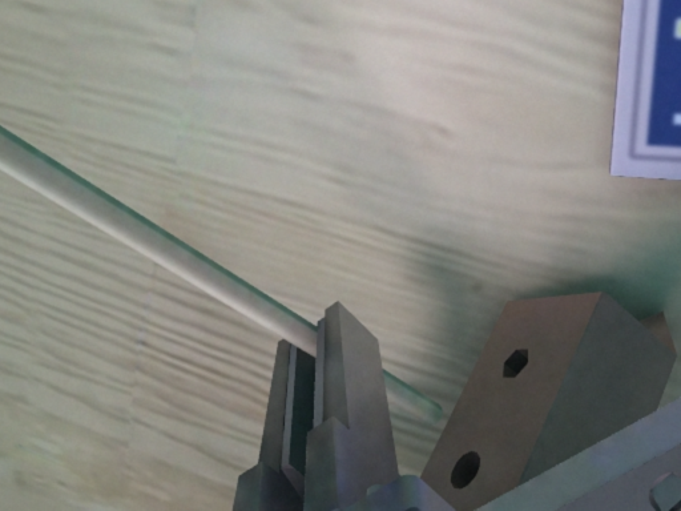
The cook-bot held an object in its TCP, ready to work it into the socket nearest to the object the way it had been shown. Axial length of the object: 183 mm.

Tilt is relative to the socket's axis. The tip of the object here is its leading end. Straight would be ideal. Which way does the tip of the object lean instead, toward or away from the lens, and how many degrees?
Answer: Away from the lens, 23°
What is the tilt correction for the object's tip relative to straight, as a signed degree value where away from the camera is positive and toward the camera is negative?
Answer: -23°
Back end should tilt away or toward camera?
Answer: away
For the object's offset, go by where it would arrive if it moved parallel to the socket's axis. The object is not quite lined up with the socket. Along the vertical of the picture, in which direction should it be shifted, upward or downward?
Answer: Downward
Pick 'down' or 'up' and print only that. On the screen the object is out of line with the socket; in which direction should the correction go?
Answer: down
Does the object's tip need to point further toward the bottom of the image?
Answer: Yes
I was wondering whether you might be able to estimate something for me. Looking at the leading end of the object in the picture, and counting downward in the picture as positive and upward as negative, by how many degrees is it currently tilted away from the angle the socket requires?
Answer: -4°
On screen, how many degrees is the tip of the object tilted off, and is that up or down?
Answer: 4°, up
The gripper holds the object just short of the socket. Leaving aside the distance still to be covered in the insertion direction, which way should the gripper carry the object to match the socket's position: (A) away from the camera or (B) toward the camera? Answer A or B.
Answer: B
